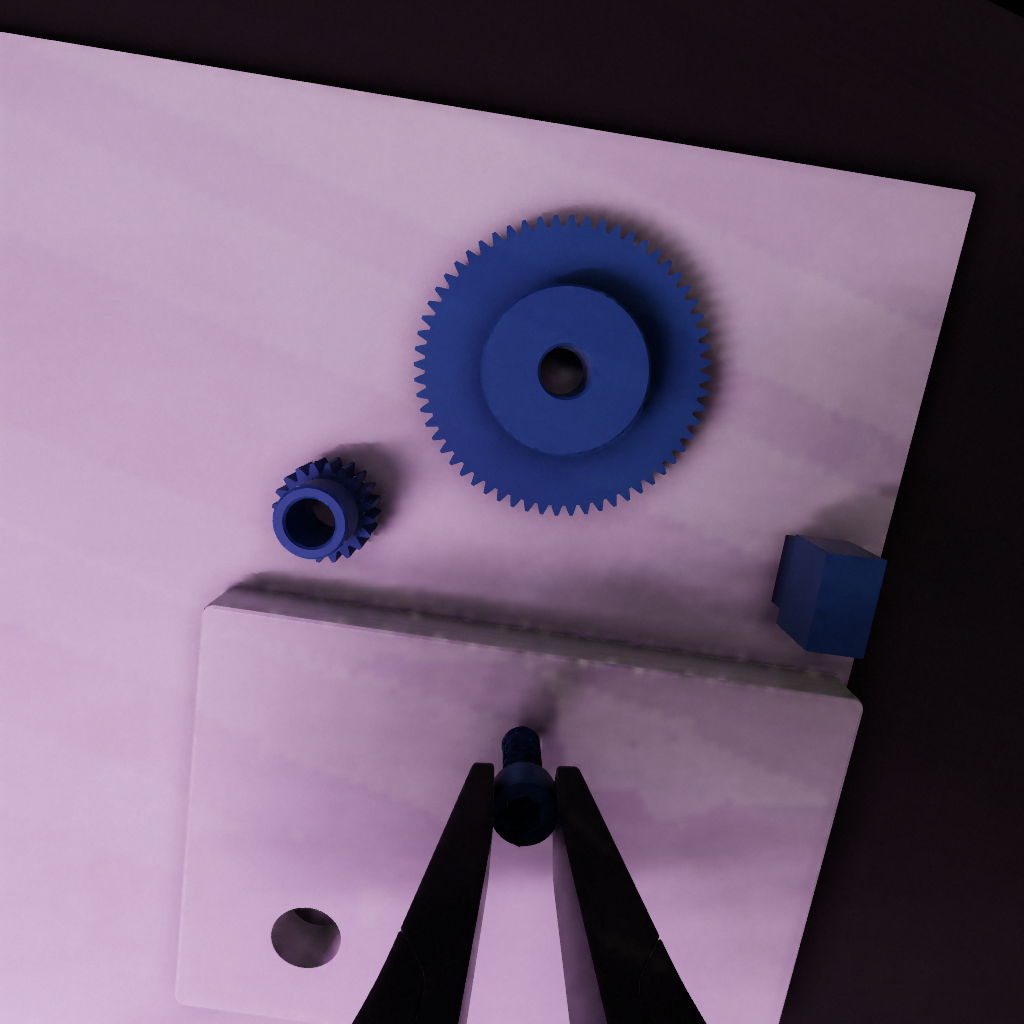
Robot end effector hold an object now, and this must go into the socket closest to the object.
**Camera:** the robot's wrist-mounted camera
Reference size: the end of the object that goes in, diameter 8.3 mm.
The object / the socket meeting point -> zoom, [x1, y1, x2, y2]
[440, 680, 620, 860]
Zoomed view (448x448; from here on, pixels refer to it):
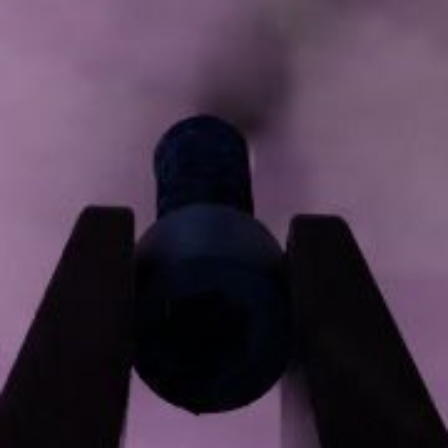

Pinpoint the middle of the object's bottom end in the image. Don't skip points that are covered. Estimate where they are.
(201, 155)

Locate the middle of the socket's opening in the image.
(203, 163)

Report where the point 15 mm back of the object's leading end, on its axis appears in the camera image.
(204, 241)

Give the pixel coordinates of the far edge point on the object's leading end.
(202, 199)

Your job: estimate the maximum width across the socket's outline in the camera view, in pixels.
98 px

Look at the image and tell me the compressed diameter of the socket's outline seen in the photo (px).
89 px

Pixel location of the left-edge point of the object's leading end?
(155, 156)

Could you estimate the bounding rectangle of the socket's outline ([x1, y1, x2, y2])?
[154, 118, 252, 207]

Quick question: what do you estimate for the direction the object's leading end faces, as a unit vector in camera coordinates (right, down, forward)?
[0.00, -0.14, 0.99]

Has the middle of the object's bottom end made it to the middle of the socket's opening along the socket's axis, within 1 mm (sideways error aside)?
no

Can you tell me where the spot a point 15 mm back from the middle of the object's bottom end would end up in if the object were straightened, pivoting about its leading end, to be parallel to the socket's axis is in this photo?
(203, 250)

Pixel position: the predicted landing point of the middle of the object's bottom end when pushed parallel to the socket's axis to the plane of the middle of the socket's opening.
(201, 133)

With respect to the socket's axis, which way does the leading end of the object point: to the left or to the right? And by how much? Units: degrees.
left, 1°

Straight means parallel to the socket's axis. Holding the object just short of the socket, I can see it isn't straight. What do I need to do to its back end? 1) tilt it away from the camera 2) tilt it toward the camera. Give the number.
1

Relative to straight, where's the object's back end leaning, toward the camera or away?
It's leaning toward the camera.

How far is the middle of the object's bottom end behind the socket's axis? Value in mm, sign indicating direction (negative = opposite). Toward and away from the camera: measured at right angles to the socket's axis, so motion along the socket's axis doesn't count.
-3

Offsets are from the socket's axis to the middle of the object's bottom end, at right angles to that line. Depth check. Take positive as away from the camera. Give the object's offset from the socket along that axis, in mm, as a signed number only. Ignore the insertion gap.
-3
